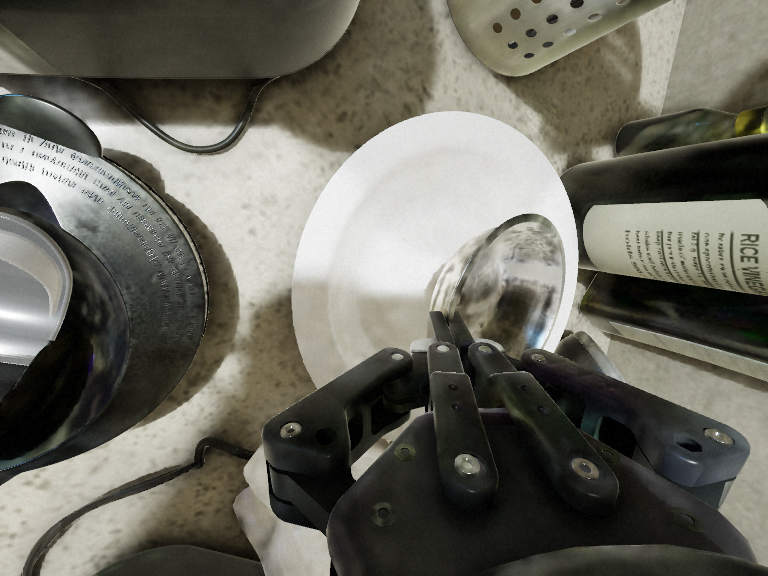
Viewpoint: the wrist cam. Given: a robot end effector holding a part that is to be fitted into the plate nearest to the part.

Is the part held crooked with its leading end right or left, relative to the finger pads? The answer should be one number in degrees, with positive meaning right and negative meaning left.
-36

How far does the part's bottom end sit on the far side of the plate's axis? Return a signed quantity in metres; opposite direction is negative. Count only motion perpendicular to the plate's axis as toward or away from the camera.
-0.0018

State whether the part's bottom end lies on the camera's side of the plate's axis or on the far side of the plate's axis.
Camera's side

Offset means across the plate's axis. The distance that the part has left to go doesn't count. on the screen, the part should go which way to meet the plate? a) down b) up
b

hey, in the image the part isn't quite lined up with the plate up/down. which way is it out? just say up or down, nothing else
down

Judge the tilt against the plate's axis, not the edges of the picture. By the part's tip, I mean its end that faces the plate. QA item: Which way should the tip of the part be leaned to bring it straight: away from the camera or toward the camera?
The tip should be leaned 14° away from the camera.

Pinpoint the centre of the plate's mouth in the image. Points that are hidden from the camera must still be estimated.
[462, 292]

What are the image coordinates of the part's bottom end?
[470, 298]

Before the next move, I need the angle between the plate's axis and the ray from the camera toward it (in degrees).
38 degrees

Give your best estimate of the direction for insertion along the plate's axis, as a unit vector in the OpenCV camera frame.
[-0.39, -0.19, 0.90]

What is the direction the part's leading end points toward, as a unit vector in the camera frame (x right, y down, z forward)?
[-0.58, -0.26, 0.77]

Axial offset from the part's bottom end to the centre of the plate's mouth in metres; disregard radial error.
0.0131 m

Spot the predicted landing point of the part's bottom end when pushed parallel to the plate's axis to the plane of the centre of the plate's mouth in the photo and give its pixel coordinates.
[459, 294]

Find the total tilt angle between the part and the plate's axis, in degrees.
14 degrees
